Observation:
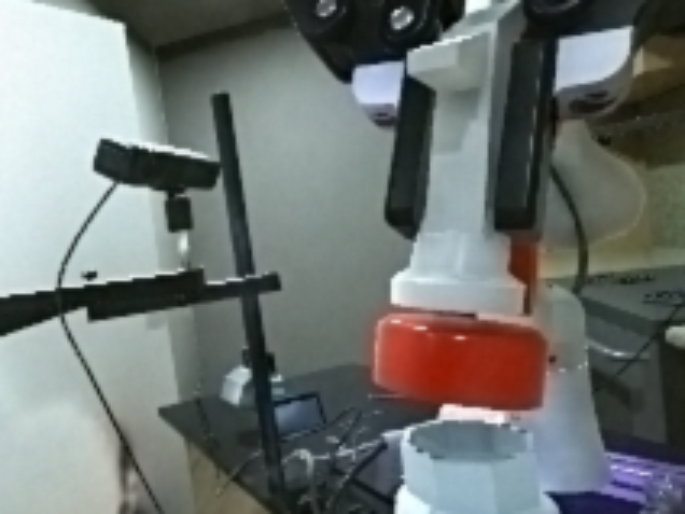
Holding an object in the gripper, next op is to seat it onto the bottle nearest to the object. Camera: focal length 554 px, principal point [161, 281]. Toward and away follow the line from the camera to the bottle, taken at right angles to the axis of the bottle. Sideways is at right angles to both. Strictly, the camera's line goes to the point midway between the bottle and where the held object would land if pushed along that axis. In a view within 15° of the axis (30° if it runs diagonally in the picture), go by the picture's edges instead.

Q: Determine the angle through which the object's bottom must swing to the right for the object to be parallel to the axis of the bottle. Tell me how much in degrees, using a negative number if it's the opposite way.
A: +10
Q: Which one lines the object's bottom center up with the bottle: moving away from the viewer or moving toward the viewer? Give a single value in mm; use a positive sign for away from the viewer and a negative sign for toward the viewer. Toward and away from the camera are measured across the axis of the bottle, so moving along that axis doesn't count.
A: +1.3
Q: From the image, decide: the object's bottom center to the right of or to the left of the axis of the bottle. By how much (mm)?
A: left, 1.3 mm
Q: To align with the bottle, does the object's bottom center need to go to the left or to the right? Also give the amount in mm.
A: right, 1.3 mm
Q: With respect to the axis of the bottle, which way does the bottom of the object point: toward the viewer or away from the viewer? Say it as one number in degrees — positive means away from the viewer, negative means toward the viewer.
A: -6
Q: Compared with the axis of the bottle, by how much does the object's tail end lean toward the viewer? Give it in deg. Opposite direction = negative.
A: -6
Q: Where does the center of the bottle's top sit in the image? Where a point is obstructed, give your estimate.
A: [465, 438]
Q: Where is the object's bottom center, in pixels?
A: [453, 389]
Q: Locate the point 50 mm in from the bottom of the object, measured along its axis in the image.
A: [472, 161]
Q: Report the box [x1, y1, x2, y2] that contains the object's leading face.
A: [373, 373, 543, 411]
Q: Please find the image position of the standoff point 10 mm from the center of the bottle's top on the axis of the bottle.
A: [460, 394]
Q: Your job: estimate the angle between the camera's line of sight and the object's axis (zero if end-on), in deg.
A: 79°
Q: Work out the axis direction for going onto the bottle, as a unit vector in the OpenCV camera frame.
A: [0.15, 0.99, 0.06]
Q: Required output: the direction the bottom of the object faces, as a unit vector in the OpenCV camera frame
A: [-0.06, 1.00, 0.05]
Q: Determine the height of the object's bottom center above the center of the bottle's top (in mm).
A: 11.7 mm
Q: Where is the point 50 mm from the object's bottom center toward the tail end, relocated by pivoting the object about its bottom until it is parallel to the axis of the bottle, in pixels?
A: [427, 163]
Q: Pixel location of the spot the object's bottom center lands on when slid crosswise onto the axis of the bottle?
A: [459, 387]
